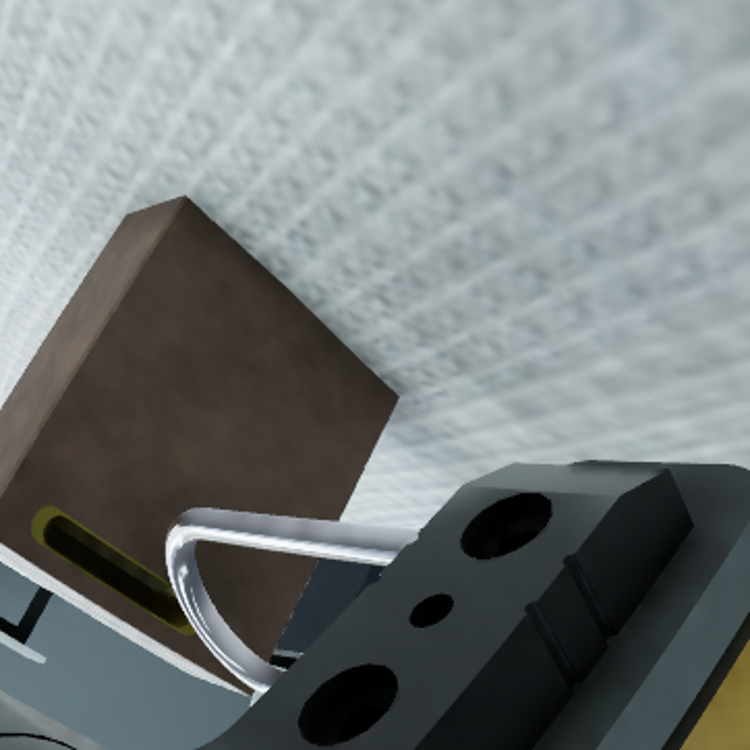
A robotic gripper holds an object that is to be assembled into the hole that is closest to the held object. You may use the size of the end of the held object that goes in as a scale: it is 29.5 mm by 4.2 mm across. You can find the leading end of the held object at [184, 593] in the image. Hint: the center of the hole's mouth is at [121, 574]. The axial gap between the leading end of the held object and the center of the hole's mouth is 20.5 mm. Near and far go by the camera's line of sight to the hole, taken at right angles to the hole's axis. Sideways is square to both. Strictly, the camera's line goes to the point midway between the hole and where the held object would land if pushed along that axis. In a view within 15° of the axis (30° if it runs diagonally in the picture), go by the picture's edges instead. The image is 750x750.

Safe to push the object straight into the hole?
No. Turn the object 31 deg counterclockwise, as seen from its tail end. Then guide it straight in.
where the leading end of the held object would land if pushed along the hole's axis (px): [120, 575]
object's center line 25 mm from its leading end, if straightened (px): [283, 619]
